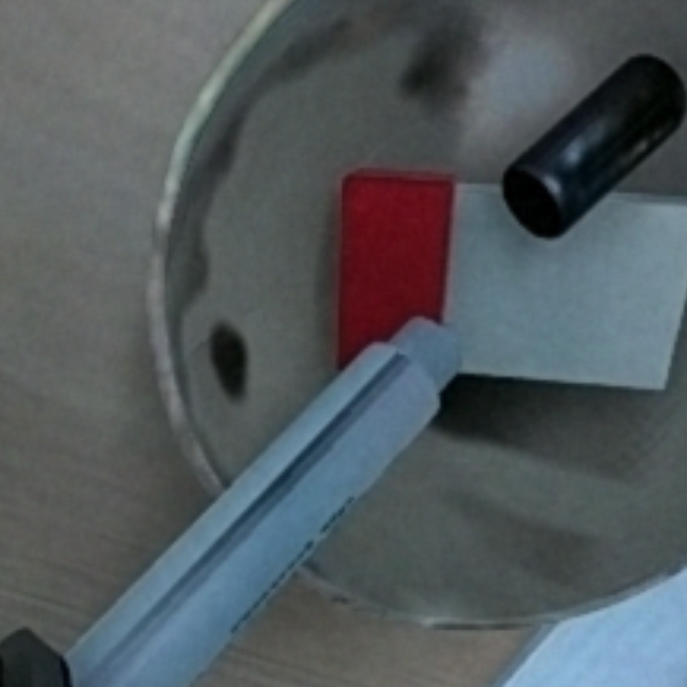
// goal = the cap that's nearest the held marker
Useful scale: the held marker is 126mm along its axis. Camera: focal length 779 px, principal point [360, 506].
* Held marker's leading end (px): [453, 325]
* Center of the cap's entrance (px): [531, 205]
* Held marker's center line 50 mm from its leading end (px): [245, 547]
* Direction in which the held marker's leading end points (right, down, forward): [0.63, -0.71, 0.32]
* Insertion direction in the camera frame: [0.72, -0.68, 0.13]
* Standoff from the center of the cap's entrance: 25.0 mm
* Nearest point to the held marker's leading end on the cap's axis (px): [425, 301]
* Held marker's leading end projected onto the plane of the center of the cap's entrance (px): [558, 228]

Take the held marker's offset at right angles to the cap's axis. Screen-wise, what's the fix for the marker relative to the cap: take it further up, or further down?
Take it further up on the screen.

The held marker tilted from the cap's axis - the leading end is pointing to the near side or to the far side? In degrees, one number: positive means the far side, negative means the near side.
11.5

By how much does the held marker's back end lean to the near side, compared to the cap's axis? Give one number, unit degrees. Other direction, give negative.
11.5
